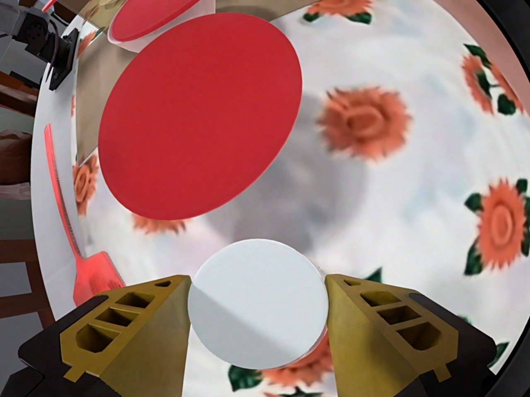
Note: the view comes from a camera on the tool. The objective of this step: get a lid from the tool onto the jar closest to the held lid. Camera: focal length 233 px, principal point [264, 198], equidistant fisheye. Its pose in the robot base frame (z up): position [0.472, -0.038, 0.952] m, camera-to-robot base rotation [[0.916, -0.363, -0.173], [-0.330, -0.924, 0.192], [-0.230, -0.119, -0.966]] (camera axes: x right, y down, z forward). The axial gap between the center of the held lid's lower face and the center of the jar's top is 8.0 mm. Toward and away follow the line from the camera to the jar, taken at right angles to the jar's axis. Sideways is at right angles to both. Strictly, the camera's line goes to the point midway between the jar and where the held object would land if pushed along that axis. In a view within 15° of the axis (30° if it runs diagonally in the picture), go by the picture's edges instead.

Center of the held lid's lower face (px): [258, 303]
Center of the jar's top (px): [260, 328]
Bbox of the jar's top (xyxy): [211, 278, 315, 371]
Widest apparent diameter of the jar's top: 106 px
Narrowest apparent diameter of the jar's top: 90 px
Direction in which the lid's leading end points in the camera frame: [-0.03, 0.14, 0.99]
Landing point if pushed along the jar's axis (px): [262, 298]
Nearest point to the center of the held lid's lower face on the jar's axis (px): [256, 335]
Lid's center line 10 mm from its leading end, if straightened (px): [251, 311]

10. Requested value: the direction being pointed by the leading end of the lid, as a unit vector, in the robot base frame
[-0.25, 0.07, -0.97]

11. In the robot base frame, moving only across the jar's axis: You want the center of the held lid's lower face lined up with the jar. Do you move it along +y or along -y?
-y

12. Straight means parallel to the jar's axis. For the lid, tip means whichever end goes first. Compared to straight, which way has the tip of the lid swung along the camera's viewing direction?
Away from the camera

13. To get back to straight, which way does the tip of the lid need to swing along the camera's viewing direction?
Toward the camera

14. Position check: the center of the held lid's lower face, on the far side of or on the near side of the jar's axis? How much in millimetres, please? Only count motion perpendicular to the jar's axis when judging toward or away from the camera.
Near side, 14.1 mm

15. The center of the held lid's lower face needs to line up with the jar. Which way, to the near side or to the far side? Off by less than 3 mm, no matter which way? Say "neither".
Far side

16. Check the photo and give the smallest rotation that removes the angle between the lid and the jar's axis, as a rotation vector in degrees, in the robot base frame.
[-4, -15, 0]

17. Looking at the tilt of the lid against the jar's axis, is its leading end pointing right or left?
Left
